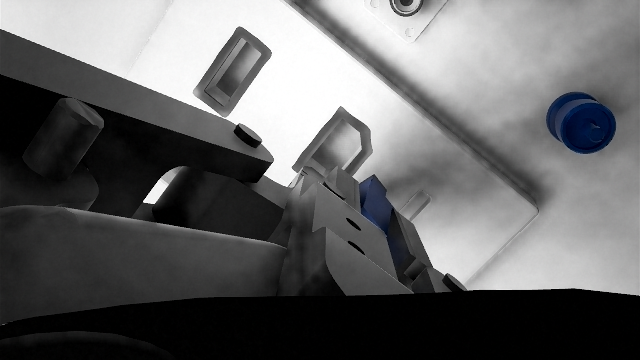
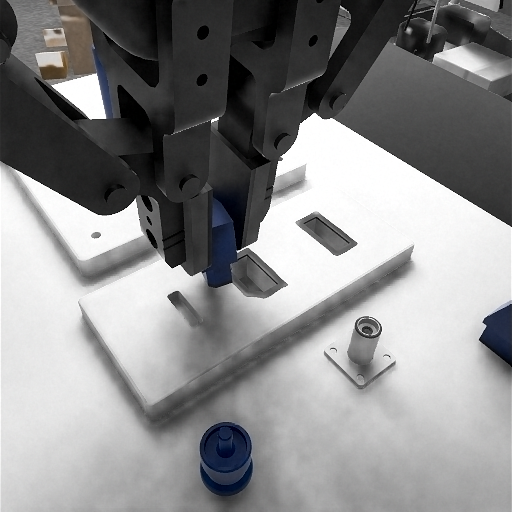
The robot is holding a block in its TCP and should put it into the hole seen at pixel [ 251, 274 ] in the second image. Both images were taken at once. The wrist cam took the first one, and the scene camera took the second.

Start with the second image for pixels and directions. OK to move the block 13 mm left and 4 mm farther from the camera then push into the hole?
No. That move goes the wrong way. Tilt the block's tail end 5° right and 4° closer to the camera, pivoting on its leading end. Shift the block 13 mm right and 4 mm farther from the camera. Then guide it straight in.
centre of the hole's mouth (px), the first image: [335, 154]
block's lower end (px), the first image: [359, 199]
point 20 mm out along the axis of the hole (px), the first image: [325, 174]
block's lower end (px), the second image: [213, 271]
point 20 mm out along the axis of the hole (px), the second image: [252, 232]
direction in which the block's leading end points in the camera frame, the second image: [0.07, 0.76, 0.65]
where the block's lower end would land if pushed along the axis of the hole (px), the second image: [214, 282]
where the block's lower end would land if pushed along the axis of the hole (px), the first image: [361, 193]
